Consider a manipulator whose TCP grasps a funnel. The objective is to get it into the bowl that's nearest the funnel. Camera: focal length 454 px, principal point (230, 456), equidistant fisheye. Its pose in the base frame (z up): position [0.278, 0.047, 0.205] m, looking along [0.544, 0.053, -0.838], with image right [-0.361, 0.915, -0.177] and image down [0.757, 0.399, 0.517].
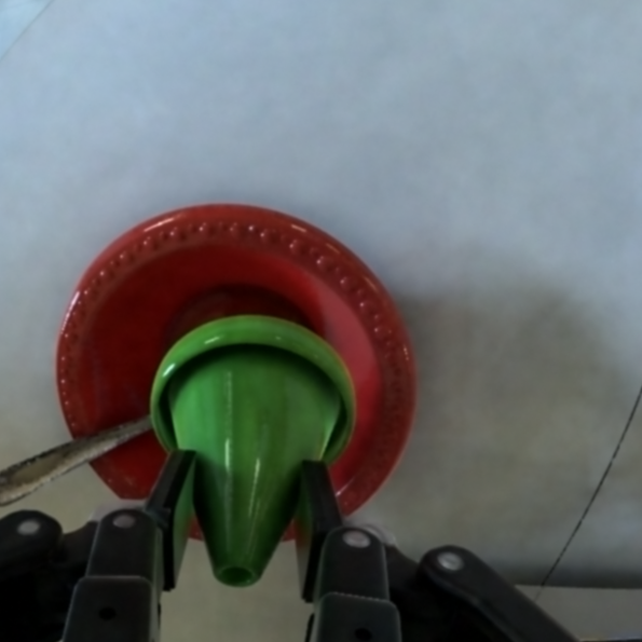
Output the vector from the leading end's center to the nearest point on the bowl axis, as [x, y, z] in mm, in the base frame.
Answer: [13.4, -9.8, 0.0]

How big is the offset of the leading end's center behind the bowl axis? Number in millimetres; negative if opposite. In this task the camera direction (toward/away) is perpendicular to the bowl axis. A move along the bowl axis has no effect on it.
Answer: -13.0

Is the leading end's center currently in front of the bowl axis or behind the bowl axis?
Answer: in front

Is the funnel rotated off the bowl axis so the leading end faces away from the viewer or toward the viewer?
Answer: toward

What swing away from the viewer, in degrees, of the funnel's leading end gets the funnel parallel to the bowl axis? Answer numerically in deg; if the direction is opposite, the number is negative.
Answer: 10.5

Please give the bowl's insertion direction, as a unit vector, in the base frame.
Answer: [0.00, 0.00, -1.00]

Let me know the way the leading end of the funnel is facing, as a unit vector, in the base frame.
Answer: [-0.17, -0.16, -0.97]

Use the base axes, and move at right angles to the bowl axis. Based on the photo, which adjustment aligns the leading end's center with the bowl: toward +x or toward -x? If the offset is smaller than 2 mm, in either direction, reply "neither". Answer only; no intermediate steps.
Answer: +x
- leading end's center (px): (253, 402)
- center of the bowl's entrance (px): (221, 408)
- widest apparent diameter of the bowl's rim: 333 px
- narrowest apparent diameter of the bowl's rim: 300 px
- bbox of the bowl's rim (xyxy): [68, 230, 395, 539]
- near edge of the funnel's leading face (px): (292, 319)
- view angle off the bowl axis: 27.9°
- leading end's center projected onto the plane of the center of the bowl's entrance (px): (258, 389)
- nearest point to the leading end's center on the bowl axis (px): (215, 422)
